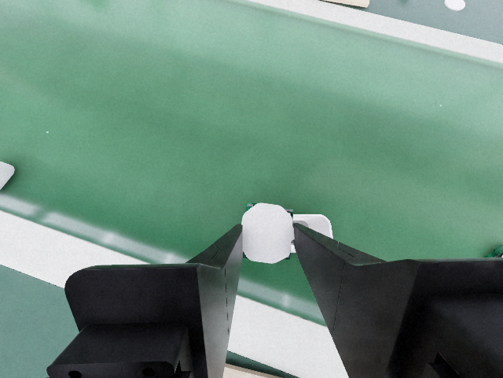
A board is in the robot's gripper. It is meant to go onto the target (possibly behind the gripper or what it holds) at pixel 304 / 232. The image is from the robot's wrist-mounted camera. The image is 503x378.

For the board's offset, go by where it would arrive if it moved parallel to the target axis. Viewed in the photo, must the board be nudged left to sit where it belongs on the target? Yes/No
No

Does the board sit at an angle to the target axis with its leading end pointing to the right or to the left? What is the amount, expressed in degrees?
0.6° left

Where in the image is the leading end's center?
(266, 231)

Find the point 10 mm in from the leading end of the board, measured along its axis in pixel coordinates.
(268, 231)

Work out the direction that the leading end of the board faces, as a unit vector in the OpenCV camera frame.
[-0.04, 0.25, 0.97]

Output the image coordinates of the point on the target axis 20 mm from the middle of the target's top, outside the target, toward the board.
(315, 232)

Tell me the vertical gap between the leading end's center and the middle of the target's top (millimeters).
3.6

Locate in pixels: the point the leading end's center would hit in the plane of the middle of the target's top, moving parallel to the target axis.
(266, 231)
